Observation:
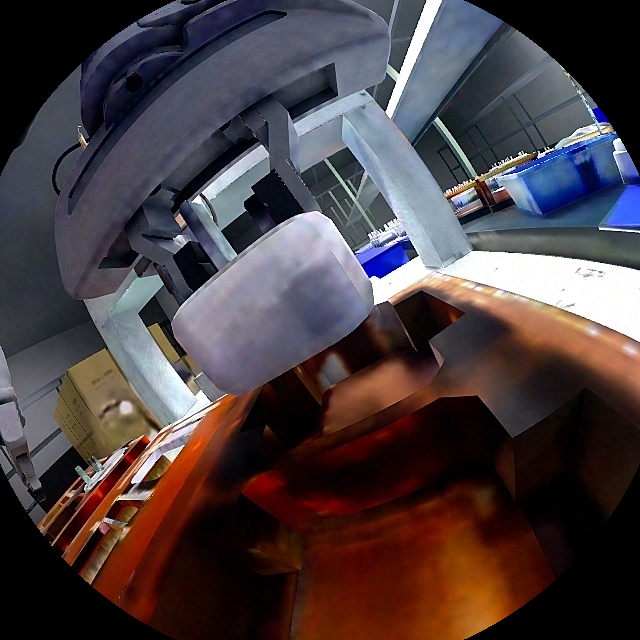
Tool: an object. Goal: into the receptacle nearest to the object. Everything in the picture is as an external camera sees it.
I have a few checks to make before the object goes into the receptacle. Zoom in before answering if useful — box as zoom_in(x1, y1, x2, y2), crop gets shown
zoom_in(190, 180, 580, 570)
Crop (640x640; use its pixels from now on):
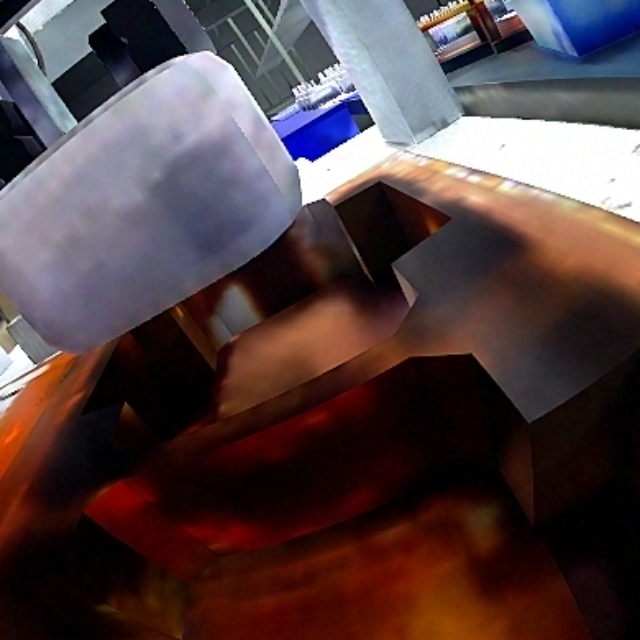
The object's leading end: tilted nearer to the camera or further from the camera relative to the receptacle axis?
further
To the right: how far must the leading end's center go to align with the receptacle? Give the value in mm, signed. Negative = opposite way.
+3
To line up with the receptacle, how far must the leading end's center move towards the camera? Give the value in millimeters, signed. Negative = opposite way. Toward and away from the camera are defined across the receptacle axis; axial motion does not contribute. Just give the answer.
+2
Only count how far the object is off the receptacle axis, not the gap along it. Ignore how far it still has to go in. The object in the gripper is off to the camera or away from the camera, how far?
Away from the camera, 2 mm.
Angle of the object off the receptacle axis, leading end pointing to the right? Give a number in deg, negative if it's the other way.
+1.9
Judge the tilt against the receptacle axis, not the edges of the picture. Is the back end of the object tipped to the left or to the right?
left
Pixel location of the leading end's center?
[188, 231]
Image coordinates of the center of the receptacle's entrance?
[246, 291]
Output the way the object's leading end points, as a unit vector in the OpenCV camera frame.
[0.56, 0.79, 0.27]
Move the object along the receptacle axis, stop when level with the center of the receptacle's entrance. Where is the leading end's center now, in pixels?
[233, 296]
